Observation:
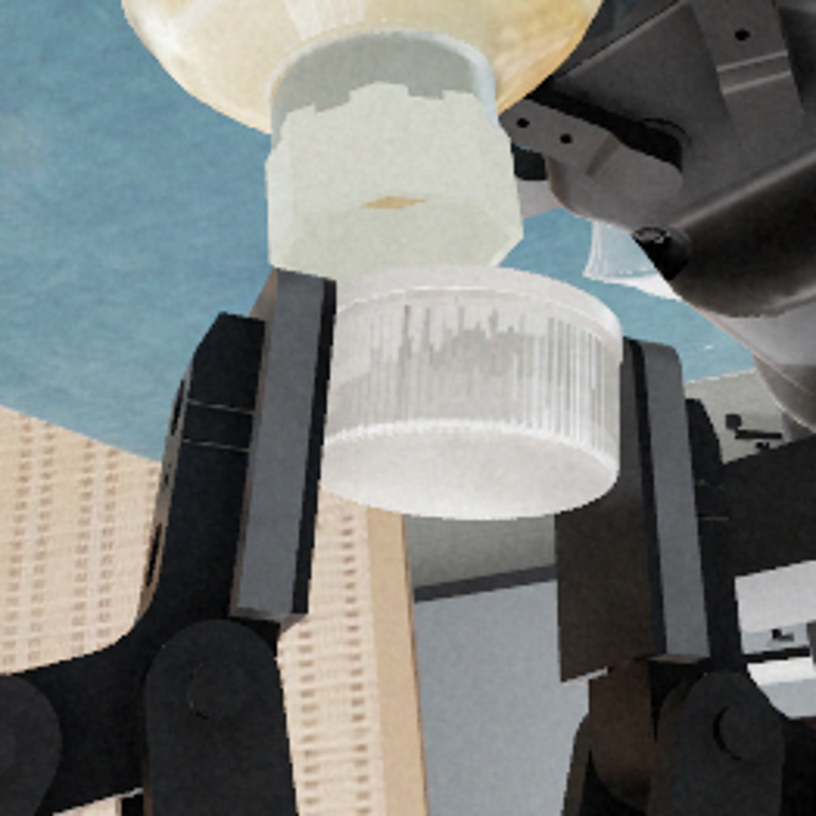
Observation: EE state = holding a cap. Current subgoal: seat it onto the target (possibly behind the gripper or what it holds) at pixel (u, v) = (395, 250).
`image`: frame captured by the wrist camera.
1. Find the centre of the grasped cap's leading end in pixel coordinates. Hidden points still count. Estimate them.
[465, 333]
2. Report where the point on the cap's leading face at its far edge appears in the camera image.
[466, 389]
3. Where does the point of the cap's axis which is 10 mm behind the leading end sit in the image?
[462, 413]
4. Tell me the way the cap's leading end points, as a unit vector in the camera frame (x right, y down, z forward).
[0.05, -0.88, 0.47]
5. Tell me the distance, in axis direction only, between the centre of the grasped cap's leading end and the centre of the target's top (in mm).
12 mm
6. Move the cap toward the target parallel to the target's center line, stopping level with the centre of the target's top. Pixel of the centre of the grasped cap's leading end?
[455, 244]
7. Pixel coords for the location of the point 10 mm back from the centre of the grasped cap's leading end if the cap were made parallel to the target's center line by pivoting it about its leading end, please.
[474, 414]
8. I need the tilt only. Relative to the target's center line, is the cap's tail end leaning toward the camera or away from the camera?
toward
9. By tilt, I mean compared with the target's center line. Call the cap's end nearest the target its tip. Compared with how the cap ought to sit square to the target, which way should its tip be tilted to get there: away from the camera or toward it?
Toward it
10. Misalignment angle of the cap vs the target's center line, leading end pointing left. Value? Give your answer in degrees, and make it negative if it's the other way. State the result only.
-8
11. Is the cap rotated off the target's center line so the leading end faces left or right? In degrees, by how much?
right, 8°
